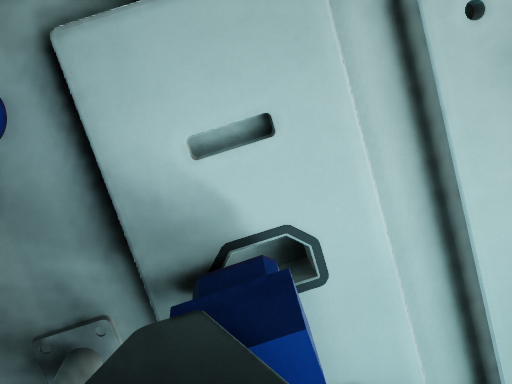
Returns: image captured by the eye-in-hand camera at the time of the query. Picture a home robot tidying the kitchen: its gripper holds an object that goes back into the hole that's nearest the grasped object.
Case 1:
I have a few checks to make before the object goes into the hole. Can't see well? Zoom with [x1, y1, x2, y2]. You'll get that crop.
[130, 114, 400, 384]
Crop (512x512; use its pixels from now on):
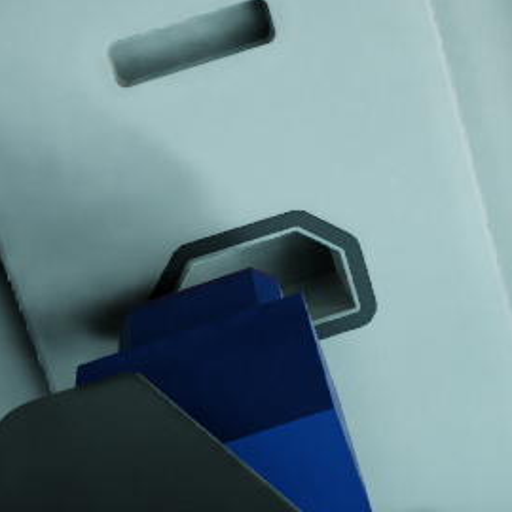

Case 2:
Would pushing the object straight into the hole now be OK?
Not yet. Swing the object's back end 11.4° nearer to the camera, pivoting on its leading end. Move the object 6.0 mm to the right. Then push it straight in.
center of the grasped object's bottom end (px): (203, 318)
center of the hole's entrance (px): (258, 291)
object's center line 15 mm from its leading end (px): (214, 415)
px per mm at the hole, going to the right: 9.5
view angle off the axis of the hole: 21.1°
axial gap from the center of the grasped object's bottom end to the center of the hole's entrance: 4.5 mm
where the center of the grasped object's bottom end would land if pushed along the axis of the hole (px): (202, 302)
